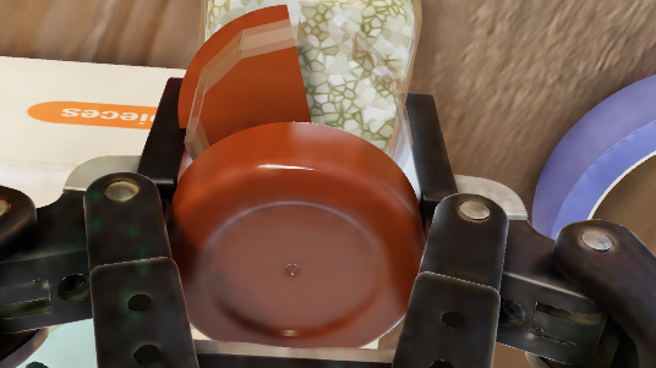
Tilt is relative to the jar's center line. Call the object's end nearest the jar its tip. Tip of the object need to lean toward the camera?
No
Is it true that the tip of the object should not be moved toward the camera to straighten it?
Yes
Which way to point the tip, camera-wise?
Away from the camera.
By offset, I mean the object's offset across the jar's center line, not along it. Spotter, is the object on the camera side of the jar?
No
